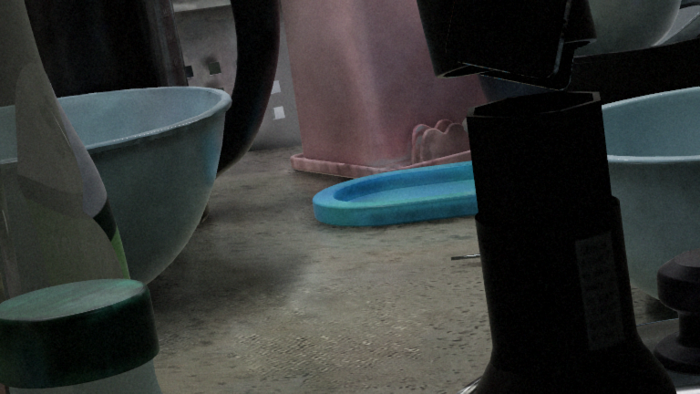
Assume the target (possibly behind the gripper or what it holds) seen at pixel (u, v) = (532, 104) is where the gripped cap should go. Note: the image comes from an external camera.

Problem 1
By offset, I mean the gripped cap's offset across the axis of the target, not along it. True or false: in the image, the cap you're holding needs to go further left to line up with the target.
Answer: False
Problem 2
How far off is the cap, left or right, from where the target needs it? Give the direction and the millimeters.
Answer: 2 mm left
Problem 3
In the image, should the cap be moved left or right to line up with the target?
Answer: Right
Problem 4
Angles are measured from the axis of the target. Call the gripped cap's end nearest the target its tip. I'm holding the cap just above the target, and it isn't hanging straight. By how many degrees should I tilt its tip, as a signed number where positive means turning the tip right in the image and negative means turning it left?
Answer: -6°
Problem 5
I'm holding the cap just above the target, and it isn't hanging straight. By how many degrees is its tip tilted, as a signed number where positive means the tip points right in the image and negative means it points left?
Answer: 6°
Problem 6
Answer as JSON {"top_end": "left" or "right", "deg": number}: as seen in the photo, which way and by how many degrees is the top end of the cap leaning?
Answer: {"top_end": "left", "deg": 6}
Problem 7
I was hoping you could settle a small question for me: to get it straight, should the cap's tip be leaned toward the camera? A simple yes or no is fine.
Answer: No
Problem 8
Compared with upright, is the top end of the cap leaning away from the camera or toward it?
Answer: away
